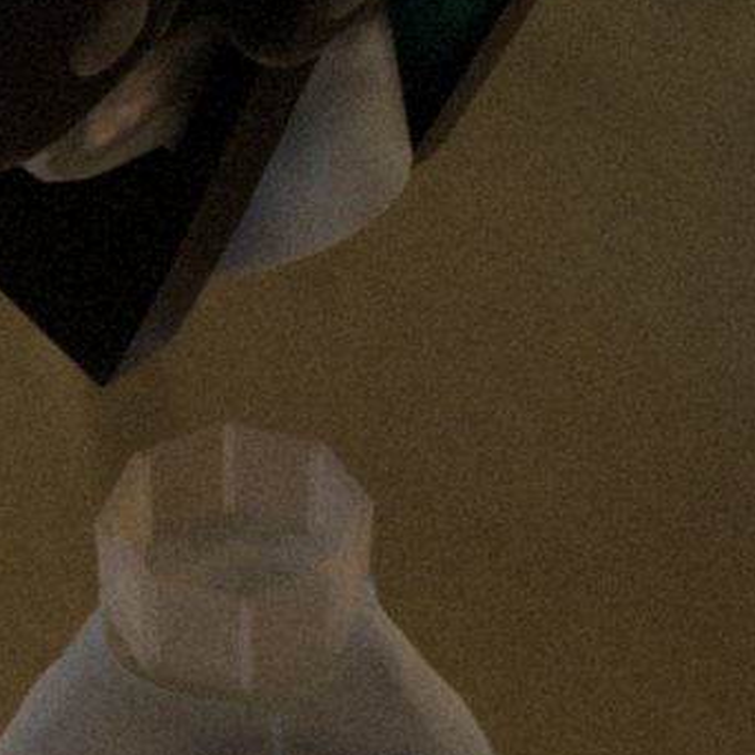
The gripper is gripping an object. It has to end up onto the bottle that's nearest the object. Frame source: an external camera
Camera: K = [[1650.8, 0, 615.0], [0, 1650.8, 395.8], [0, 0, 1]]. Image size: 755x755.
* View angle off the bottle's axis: 46.0°
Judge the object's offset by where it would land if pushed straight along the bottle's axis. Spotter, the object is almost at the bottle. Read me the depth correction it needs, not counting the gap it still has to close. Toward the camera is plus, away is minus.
+3.0 mm
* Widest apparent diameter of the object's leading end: 386 px
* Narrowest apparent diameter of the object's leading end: 167 px
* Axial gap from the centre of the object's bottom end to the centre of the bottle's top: 30.3 mm
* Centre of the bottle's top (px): (237, 510)
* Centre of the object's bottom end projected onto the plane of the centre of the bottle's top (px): (227, 486)
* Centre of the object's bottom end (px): (226, 192)
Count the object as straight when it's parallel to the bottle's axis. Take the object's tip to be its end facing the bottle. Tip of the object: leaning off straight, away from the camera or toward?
Toward
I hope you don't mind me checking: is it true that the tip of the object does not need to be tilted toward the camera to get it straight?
Yes
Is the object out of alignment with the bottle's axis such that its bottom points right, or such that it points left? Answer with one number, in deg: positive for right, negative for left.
10.9
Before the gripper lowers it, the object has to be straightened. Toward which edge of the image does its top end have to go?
Right
